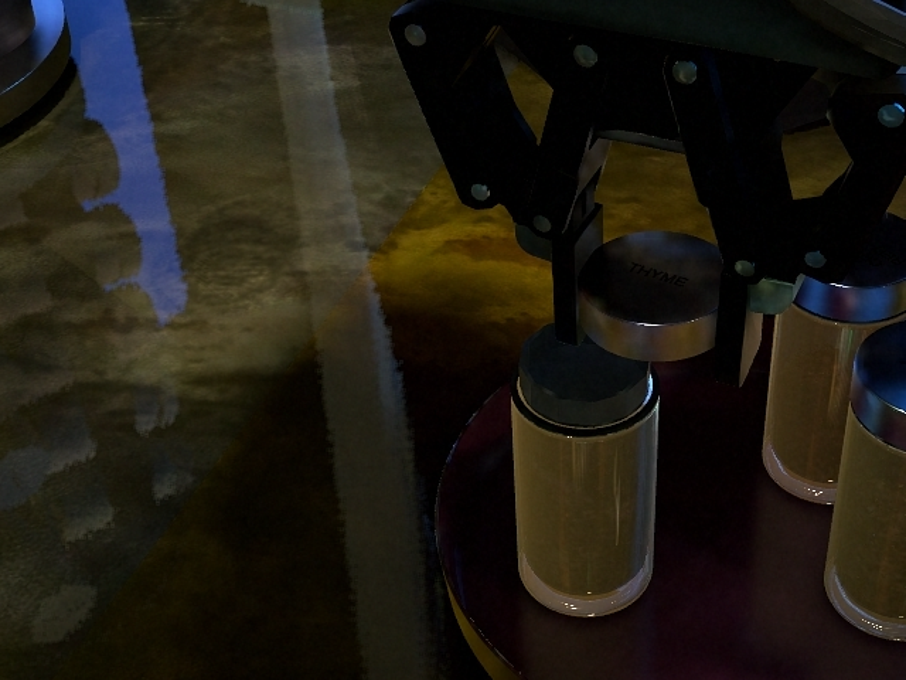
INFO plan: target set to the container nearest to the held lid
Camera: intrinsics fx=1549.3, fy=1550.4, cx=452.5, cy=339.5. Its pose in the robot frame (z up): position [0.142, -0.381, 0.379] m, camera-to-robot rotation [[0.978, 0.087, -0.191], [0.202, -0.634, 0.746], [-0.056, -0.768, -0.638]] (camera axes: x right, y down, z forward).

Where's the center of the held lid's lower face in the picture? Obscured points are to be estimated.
x=657, y=311
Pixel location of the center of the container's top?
x=584, y=357
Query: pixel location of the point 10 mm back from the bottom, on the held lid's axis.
x=657, y=283
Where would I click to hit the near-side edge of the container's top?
x=582, y=402
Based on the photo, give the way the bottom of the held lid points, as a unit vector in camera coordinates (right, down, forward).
[0.08, 0.77, 0.63]
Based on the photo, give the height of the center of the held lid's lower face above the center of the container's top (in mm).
15.7
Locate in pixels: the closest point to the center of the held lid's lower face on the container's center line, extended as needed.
x=584, y=314
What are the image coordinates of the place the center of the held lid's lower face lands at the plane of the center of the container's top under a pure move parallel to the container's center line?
x=655, y=354
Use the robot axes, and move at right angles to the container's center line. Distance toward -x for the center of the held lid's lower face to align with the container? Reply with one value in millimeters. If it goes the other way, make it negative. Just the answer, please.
19.7
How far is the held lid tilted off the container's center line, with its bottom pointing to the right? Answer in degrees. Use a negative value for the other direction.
1.5
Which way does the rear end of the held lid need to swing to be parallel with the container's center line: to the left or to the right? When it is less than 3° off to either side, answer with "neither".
neither
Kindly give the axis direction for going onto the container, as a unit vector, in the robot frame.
[0.00, 0.00, -1.00]
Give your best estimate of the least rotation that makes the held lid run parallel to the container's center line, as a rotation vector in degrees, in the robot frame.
[0, 1, 0]
